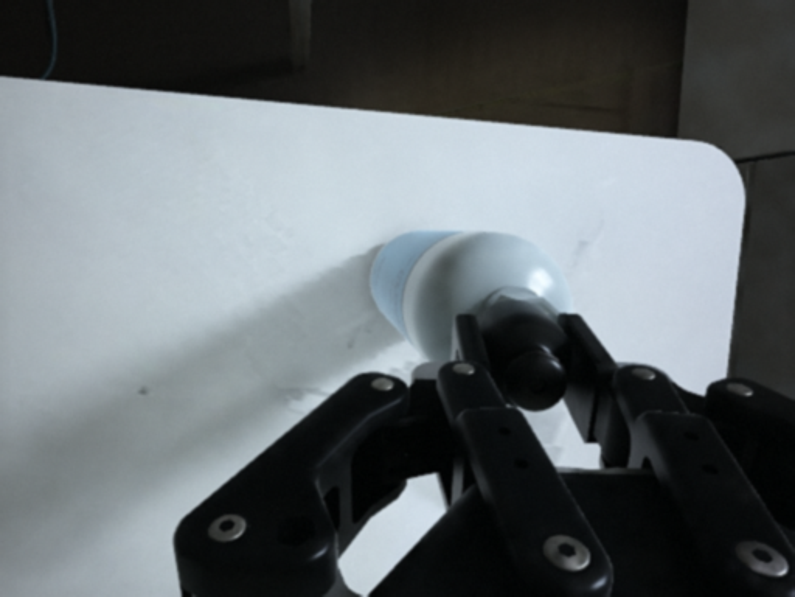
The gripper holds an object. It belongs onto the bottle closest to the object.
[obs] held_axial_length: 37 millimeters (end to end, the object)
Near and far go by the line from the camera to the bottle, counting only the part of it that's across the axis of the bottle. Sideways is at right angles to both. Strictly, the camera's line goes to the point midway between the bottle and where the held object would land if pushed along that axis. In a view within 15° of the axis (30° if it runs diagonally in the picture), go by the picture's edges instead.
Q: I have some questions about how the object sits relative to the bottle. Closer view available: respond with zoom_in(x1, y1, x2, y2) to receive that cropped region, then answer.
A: zoom_in(400, 230, 650, 480)
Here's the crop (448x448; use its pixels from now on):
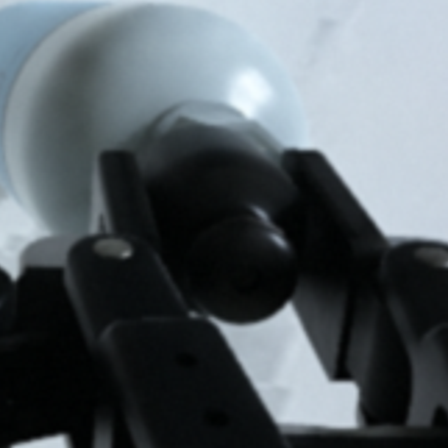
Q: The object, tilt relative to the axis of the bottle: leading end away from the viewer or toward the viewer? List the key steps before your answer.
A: Leading end at (198, 199)
30 mm back along its center line: (236, 262)
If it were straight, that would be at (273, 239)
The difference has a component of 21.1 px toward the viewer
At about 6.33 px/mm, that's 21.1 / 6.33 = 3.3 mm
Its back end leans asin(3.3 / 30) = 6° that way, so its leading end points away from the viewer
=> Away
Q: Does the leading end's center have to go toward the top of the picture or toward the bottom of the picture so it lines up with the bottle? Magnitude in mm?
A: 6.1 mm up
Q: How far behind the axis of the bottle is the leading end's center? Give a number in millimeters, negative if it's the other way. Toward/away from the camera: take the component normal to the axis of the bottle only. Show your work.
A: Leading end at (198, 199), bottle at (235, 179)
Gap along the axis ≈ 7.0 mm
Pushed straight on, it lands at (184, 191)
Its miss has a component of 40.1 px toward the viewer
Scale that way ≈ 5.13 px/mm
Offset = 40.1 / 5.13 = 7.8 mm
=> -7.8
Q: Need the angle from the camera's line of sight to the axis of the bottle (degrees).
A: 25
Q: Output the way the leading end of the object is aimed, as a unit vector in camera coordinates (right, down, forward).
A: [0.02, -0.23, 0.97]
